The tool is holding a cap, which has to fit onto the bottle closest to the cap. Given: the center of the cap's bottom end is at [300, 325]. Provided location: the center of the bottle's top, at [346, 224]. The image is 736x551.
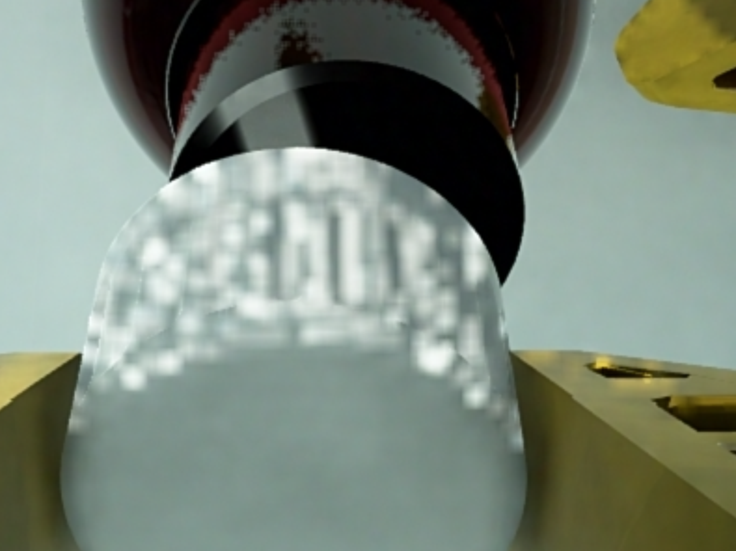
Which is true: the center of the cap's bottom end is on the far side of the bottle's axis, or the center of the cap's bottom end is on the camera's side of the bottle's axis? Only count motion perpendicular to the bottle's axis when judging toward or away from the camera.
Far side
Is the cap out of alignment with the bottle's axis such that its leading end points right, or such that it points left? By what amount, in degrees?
0°
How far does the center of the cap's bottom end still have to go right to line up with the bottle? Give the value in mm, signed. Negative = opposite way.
+3.3
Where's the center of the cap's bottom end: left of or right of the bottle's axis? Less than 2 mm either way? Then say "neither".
Left
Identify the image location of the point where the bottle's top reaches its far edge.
[344, 367]
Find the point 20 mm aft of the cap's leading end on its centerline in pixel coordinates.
[295, 514]
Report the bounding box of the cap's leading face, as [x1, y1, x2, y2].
[95, 145, 502, 477]
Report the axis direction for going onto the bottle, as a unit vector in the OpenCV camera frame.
[-0.05, -0.61, 0.79]
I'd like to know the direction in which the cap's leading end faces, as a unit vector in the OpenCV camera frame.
[-0.04, -0.61, 0.79]
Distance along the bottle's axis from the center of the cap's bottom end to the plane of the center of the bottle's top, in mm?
2.1 mm
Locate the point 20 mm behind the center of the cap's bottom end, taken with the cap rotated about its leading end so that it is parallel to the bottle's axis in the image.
[297, 516]
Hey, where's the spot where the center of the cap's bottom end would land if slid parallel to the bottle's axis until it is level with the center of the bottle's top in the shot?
[301, 309]
